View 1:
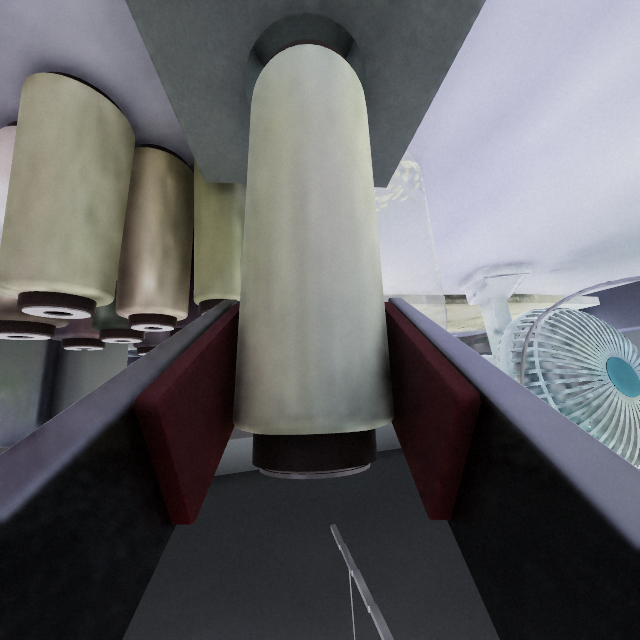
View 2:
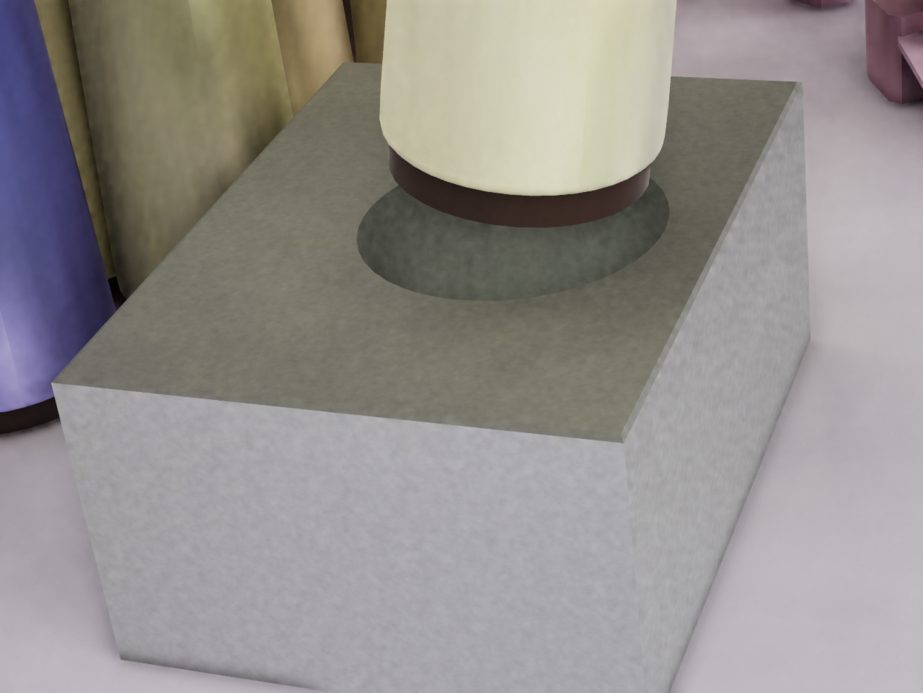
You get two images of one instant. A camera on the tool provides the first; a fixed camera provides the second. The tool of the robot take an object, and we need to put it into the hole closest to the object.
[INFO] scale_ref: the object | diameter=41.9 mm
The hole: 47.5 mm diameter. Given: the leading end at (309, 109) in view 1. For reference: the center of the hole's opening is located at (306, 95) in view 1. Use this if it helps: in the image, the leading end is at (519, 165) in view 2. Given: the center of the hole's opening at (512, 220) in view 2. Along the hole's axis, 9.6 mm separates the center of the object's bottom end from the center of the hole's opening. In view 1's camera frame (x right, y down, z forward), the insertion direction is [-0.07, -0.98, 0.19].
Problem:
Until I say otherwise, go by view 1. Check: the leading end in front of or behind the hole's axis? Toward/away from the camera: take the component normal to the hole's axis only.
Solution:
in front
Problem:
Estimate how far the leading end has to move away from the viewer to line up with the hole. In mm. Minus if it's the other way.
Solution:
2
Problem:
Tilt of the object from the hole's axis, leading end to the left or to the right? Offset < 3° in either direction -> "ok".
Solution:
ok
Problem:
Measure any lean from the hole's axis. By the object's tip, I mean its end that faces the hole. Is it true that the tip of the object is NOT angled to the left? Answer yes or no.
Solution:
yes
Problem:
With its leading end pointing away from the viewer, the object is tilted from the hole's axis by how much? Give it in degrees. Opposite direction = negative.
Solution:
9
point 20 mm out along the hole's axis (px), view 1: (309, 137)
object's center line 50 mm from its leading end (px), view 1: (312, 211)
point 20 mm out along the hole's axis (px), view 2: (498, 100)
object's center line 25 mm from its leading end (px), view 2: (530, 8)
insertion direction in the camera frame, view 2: [0.11, 0.85, 0.52]
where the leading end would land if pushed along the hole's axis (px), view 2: (525, 222)
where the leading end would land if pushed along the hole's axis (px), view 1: (307, 89)
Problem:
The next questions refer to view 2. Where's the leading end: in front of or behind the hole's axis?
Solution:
in front
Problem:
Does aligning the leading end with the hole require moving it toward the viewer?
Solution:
no
